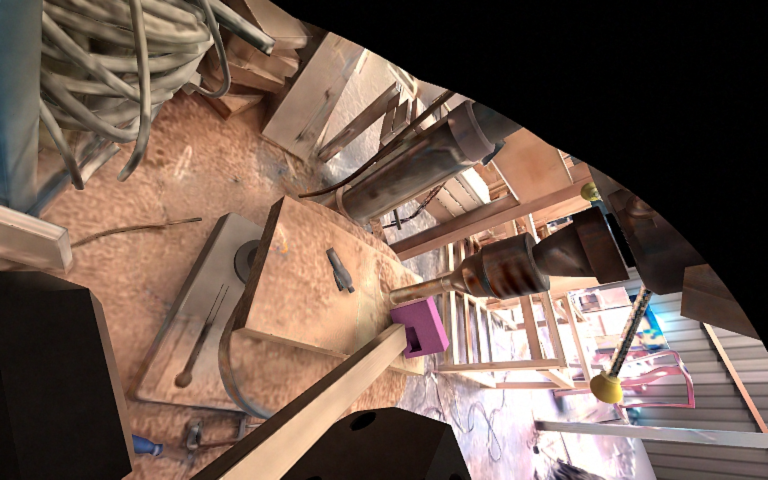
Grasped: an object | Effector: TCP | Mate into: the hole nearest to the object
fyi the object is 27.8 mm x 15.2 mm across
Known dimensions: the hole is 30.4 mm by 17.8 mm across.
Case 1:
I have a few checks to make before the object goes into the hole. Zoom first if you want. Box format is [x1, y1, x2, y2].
[360, 290, 460, 390]
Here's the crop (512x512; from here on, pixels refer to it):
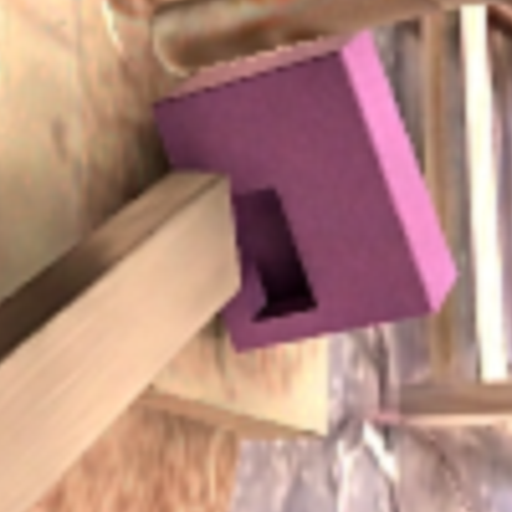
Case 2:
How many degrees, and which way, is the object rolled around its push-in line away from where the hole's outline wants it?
13° clockwise.
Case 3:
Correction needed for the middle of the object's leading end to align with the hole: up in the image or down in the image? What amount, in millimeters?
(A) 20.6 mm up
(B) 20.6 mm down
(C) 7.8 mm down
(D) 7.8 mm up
C
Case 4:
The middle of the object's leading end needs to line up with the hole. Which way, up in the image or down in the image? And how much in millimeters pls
Down, 7.8 mm
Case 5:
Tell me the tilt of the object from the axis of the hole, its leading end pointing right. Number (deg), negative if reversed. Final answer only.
1
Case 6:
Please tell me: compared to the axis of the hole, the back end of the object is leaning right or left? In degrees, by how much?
Left, 1 degree
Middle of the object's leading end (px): (206, 229)
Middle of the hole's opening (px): (263, 254)
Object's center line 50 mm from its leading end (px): (115, 310)
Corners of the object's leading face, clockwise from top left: (170, 171), (227, 171), (242, 287), (184, 285)
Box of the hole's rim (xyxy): [211, 185, 318, 322]
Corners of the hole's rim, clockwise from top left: (211, 201), (275, 185), (318, 308), (252, 322)
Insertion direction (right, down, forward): [0.42, -0.03, 0.91]
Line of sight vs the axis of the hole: 28 degrees
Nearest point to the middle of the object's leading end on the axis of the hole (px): (250, 268)
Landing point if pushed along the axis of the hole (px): (220, 215)
